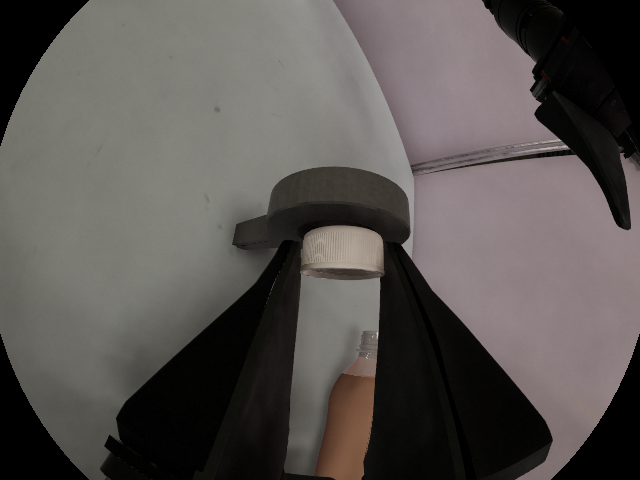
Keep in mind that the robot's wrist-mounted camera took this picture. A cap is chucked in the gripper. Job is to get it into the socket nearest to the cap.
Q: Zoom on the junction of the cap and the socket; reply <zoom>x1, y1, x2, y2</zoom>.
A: <zoom>220, 130, 420, 330</zoom>
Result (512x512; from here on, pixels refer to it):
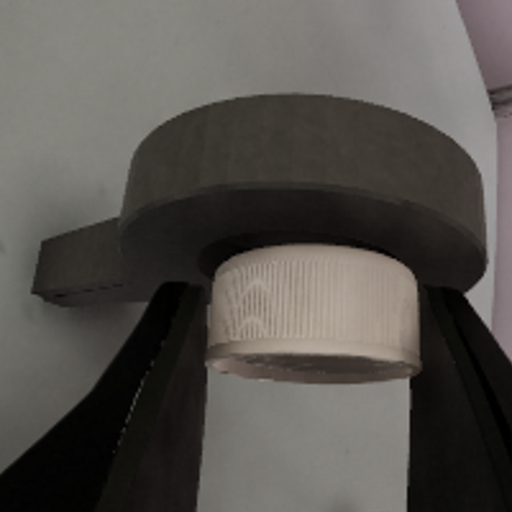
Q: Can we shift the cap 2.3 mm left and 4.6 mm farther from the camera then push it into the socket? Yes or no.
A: Yes. It's already straight, so go ahead.
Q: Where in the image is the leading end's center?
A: [315, 275]
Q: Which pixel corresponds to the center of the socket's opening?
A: [300, 272]
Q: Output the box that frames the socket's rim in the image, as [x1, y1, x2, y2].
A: [196, 230, 406, 303]
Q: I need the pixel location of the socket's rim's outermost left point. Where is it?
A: [197, 266]
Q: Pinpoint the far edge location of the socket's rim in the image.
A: [299, 302]
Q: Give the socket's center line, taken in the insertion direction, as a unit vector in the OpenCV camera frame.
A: [0.09, -0.95, 0.31]
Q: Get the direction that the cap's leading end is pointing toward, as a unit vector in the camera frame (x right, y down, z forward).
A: [0.06, -0.96, 0.28]
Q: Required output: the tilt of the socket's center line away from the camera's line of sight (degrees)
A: 71
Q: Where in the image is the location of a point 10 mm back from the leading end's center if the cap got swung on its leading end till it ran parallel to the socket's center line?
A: [311, 342]
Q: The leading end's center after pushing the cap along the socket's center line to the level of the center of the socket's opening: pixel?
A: [316, 263]
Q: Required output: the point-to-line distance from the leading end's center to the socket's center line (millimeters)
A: 5.1
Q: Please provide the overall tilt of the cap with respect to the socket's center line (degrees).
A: 2
